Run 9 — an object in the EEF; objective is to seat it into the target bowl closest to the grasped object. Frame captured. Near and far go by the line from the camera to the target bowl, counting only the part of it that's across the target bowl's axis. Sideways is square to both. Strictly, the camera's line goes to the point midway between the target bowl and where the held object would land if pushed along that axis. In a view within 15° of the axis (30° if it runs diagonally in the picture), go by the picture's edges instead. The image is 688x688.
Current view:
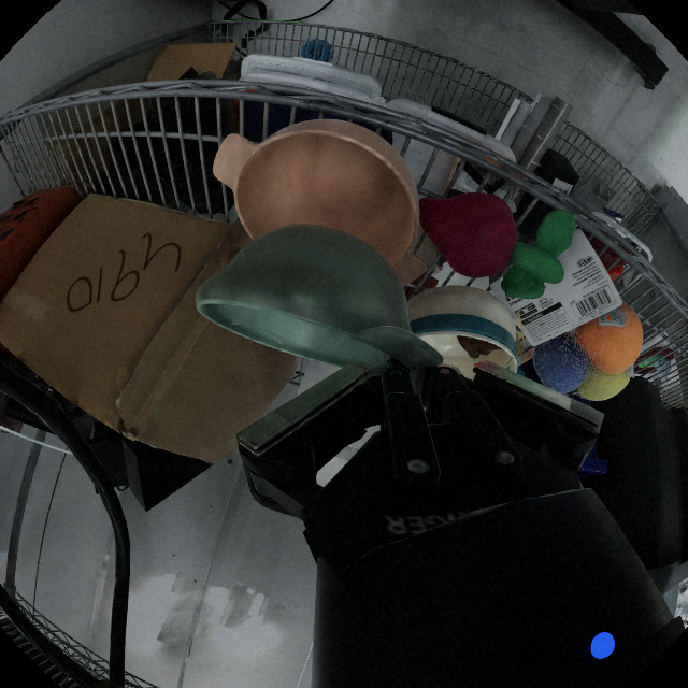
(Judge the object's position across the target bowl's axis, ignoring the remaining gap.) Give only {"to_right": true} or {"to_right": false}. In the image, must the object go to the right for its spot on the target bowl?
{"to_right": false}
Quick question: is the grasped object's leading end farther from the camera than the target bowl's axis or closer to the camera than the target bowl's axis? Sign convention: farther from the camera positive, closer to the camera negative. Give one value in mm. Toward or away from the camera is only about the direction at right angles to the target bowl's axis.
3.9
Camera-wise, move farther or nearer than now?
Nearer
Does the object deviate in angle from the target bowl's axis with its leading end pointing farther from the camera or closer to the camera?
Closer
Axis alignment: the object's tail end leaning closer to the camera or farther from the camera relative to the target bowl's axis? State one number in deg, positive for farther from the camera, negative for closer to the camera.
17
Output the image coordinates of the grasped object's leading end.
(328, 261)
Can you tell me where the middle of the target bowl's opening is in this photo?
(319, 219)
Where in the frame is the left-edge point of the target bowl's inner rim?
(237, 186)
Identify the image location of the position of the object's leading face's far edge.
(316, 281)
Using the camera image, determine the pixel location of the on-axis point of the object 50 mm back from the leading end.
(302, 343)
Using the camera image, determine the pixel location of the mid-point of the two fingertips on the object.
(402, 355)
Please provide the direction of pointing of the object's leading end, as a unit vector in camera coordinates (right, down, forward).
[0.27, -0.95, 0.18]
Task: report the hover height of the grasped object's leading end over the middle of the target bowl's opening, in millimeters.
26.0 mm
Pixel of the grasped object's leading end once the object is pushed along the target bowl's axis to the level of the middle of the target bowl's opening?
(340, 233)
